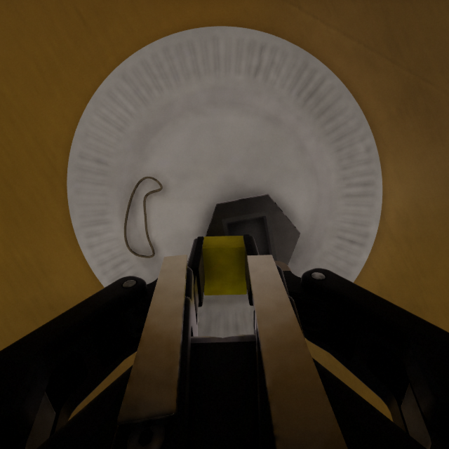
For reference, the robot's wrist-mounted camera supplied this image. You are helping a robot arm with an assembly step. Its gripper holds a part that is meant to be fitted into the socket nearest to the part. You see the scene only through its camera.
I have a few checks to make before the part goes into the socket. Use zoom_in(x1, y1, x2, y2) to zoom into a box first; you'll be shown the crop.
zoom_in(140, 170, 310, 340)
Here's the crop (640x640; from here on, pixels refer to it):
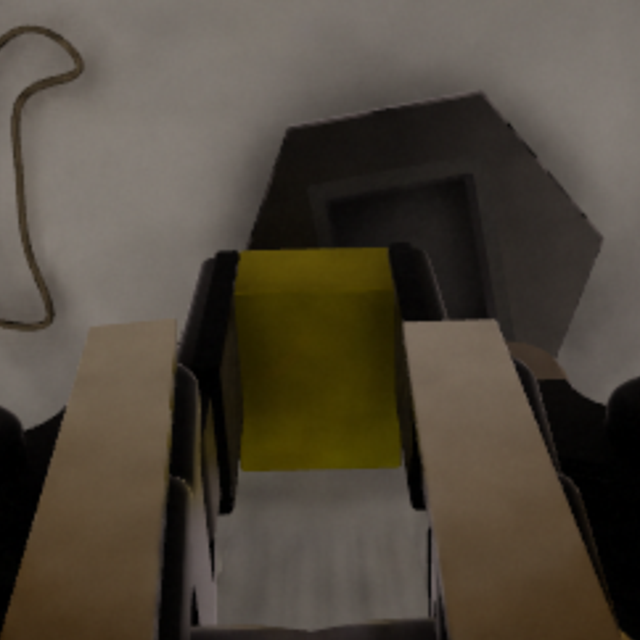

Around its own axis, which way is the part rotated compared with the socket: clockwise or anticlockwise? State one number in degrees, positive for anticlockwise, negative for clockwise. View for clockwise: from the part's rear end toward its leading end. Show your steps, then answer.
Across its leading end, its midline runs from (243,334) to (392,330)
Matched to the socket, that would run from (244,344) to (391,319)
So it's rolled about 9° clockwise
So: -9

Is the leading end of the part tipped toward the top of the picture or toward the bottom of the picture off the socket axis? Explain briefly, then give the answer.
Leading end at (317,332)
10 mm back along its center line: (318,361)
If it were straight, that would be at (318,349)
The difference has a component of 12.4 px toward the bottom of the picture
At about 5.92 px/mm, that's 12.4 / 5.92 = 2.1 mm
Its rear end leans asin(2.1 / 10) = 12° that way, so its leading end points toward the top of the picture
So: Up

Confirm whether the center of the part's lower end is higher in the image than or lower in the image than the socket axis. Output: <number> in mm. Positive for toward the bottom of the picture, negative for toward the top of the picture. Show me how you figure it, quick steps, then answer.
Leading end at (317,332), socket at (414,274)
Gap along the axis ≈ 15.3 mm
Pushed straight in, it lands at (317,310)
Its miss has a component of 36.1 px toward the bottom of the picture
Scale that way ≈ 5.04 px/mm
Offset = 36.1 / 5.04 = 7.2 mm
So: 7.2

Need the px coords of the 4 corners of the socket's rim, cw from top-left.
(324,200), (473,172), (502,346), (357,373)

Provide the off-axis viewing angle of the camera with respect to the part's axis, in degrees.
28

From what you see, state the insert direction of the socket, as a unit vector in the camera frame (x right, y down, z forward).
[-0.01, -0.12, 0.99]

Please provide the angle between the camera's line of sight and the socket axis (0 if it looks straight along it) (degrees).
14

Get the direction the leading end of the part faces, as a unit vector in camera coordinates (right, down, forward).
[-0.01, -0.33, 0.94]
